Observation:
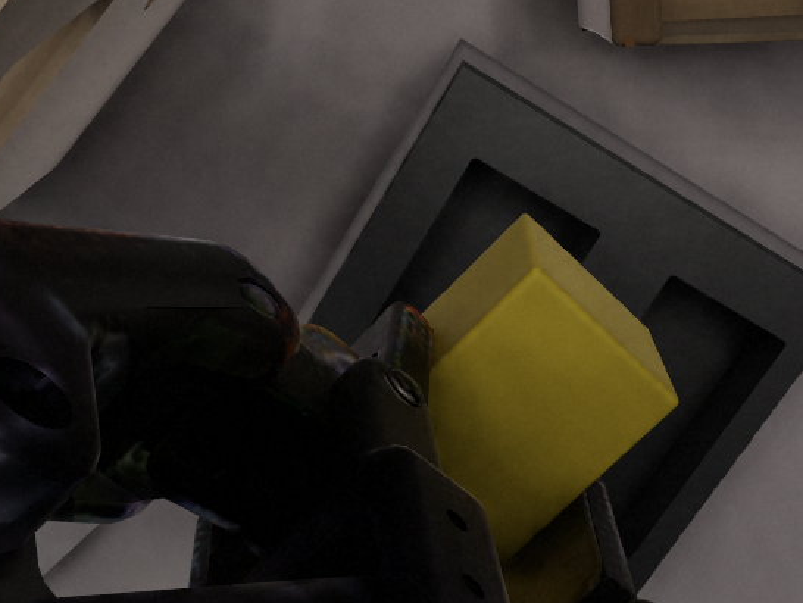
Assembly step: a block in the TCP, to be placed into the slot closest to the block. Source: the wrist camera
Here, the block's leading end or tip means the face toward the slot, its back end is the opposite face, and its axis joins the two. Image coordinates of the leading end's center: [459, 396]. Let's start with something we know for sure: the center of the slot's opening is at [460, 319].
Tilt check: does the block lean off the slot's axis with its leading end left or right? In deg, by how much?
Right, 1 deg

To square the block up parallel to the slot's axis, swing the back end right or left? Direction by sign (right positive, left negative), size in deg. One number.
1

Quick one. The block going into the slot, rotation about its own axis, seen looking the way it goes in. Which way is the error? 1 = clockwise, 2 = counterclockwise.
1

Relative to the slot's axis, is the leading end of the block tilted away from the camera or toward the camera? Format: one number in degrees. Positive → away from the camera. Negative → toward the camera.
1

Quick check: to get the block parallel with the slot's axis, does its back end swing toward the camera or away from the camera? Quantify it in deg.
Away, 1 deg

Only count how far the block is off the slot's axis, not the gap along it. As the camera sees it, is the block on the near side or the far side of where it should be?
the near side

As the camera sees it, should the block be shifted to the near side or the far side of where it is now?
the far side
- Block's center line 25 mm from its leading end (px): [459, 467]
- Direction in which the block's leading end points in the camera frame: [-0.07, -0.36, 0.93]
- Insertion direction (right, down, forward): [-0.08, -0.37, 0.93]
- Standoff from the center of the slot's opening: 50 mm
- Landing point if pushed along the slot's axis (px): [455, 293]
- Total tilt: 1 deg
